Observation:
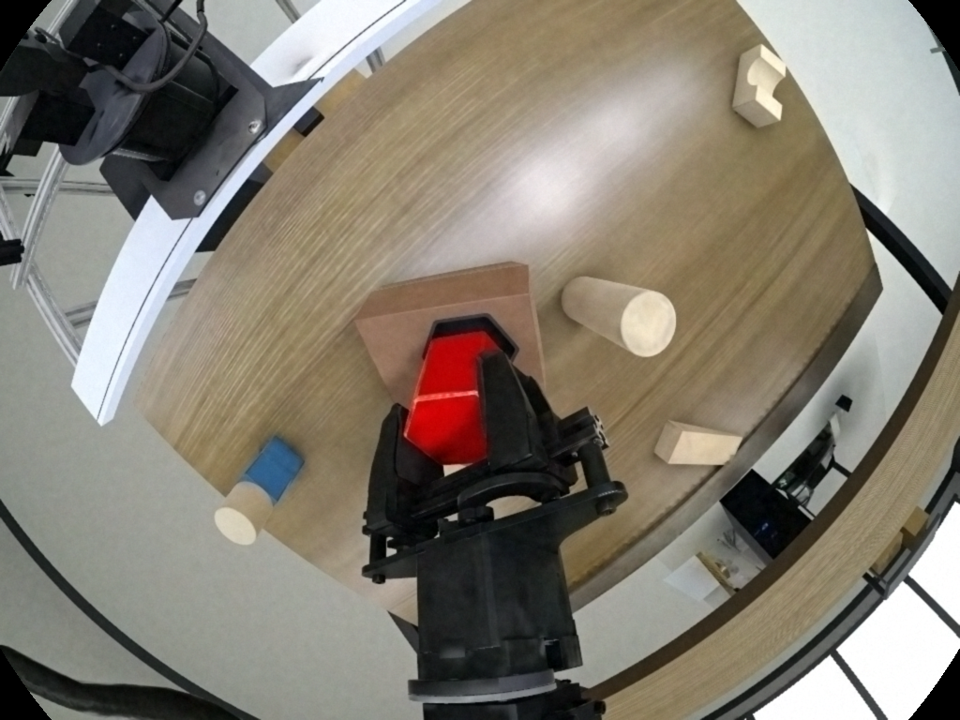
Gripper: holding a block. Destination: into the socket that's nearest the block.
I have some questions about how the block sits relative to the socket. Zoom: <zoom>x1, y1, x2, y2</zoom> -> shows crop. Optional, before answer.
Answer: <zoom>370, 250, 570, 450</zoom>
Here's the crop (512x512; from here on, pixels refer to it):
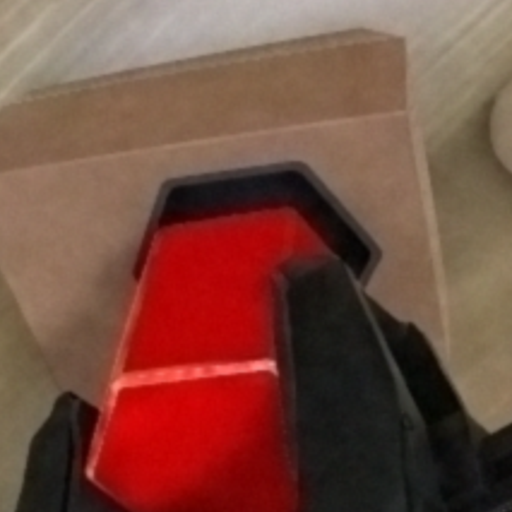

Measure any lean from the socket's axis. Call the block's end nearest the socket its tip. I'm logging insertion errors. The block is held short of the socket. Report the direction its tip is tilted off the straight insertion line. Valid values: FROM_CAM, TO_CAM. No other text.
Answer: FROM_CAM

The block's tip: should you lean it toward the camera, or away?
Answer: toward

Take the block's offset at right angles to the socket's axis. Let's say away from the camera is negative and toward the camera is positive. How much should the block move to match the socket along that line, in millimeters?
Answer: -2 mm

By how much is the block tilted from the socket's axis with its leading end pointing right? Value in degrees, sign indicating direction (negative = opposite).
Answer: -1

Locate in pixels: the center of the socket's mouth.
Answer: (254, 264)

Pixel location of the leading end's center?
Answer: (246, 304)

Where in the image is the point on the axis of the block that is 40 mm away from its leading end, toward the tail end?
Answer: (220, 469)

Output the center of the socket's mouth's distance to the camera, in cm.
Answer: 18.5 cm

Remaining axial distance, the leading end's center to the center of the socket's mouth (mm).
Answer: 14 mm

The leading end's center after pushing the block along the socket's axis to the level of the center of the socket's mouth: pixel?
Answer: (255, 254)
